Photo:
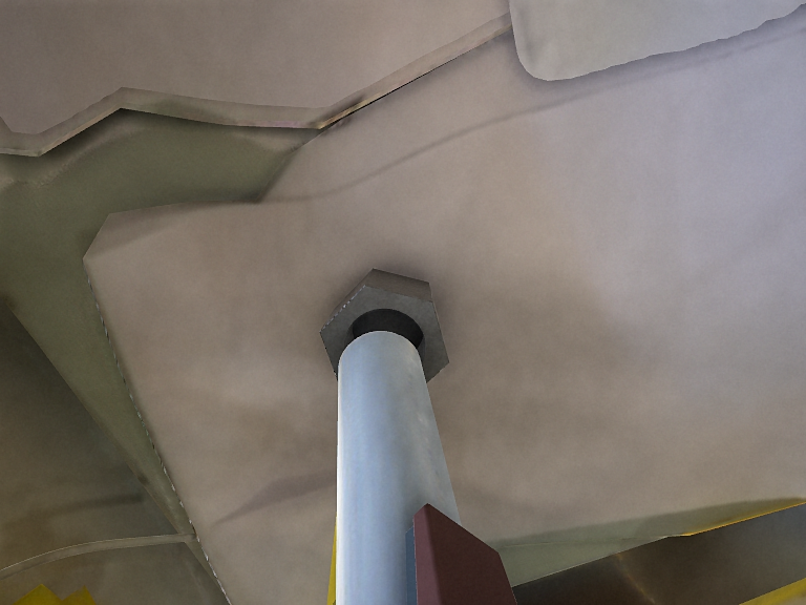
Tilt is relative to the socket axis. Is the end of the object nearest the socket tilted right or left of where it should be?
left
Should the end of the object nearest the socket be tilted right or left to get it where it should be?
right
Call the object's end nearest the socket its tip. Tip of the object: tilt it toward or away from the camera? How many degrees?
Away, 5°
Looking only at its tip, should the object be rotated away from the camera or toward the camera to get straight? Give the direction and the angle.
Away from the camera, 5°
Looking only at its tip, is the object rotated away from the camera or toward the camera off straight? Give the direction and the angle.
Toward the camera, 5°
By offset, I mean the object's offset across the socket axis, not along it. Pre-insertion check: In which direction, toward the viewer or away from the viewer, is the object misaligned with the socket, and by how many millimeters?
Away from the viewer, 6.0 mm
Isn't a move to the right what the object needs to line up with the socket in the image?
Yes
